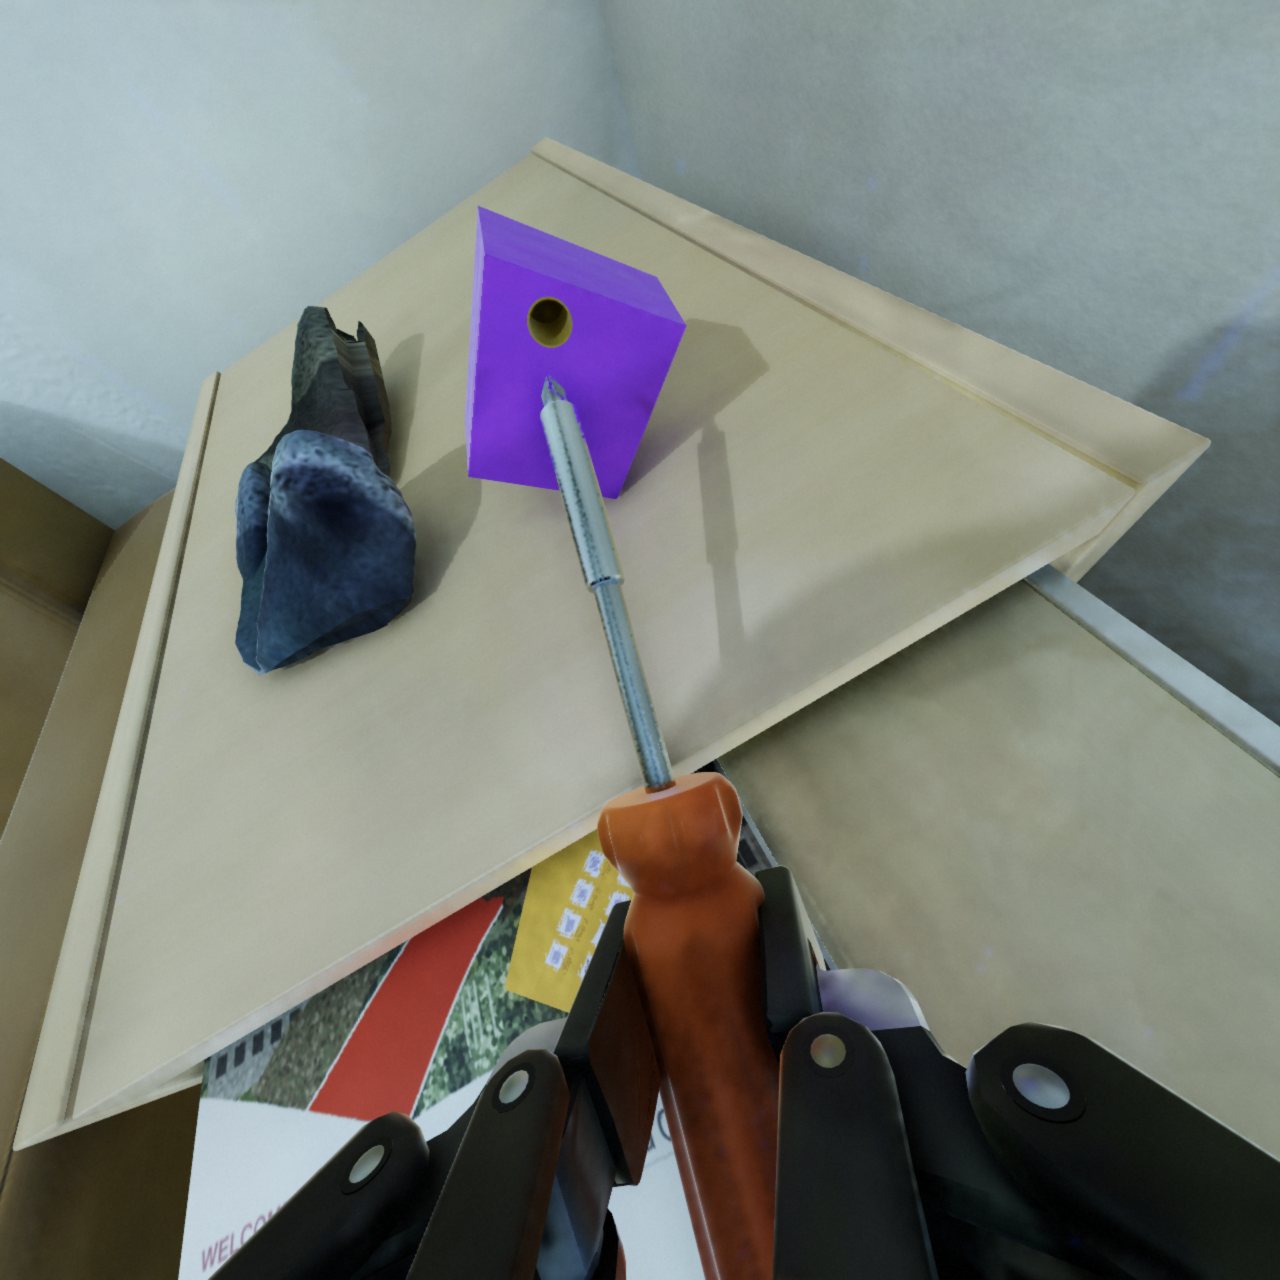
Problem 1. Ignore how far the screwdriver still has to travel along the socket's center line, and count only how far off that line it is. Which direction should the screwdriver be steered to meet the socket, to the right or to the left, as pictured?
It should be steered to the right.
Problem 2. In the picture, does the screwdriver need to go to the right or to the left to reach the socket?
It needs to go to the right.
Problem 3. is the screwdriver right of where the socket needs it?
no
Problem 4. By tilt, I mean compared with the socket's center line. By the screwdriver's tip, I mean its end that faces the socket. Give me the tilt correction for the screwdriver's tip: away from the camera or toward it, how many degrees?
Away from the camera, 19°
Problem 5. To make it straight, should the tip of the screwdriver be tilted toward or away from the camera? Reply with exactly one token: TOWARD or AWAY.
AWAY
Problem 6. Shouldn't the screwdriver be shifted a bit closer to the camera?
Yes
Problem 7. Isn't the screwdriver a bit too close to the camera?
No
